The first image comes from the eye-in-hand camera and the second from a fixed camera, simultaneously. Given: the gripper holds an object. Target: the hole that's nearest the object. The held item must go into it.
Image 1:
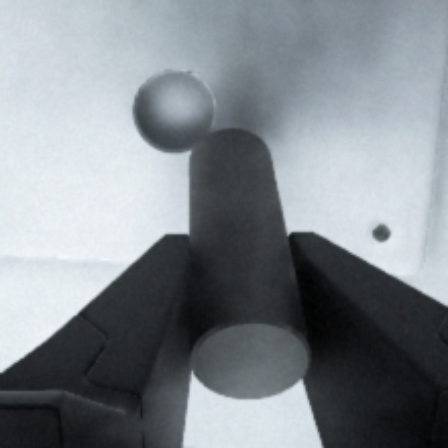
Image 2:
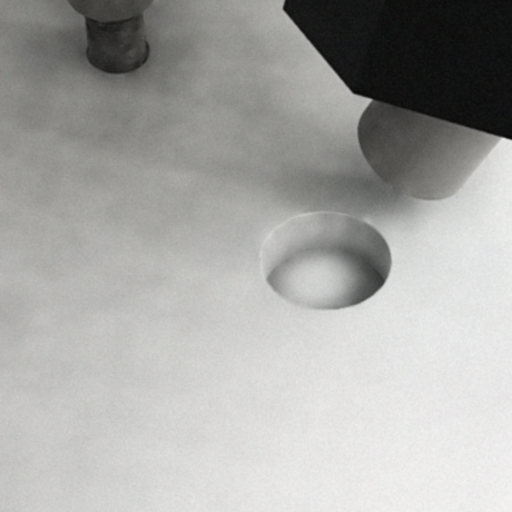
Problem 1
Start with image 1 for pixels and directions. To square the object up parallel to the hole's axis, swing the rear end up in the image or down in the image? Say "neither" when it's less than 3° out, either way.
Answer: Up
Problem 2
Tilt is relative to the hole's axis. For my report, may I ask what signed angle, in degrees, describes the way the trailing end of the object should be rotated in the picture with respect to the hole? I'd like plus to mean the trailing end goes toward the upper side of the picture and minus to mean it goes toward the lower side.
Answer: +25°
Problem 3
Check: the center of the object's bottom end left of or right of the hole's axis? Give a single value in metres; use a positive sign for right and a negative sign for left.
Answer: 0.011
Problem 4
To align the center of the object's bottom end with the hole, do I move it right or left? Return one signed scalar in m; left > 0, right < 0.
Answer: 0.011
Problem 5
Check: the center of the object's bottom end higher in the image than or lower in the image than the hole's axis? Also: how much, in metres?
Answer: Lower, 0.009 m
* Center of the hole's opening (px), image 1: (174, 111)
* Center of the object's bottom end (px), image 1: (230, 163)
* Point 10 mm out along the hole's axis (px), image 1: (174, 114)
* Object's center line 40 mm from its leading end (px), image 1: (245, 313)
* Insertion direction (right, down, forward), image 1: [0.01, -0.16, 0.99]
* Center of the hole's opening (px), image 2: (325, 259)
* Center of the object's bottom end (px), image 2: (411, 151)
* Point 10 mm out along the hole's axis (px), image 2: (326, 206)
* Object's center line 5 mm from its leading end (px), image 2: (429, 128)
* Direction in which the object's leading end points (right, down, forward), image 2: [-0.43, 0.45, 0.78]
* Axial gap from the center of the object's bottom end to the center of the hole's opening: 0.011 m
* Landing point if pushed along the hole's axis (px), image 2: (407, 209)
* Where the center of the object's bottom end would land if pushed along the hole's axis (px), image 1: (226, 156)
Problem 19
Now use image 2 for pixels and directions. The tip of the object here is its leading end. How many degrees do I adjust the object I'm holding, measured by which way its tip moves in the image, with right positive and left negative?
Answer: 25°
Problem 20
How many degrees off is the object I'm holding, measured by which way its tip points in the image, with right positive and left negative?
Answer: -25°
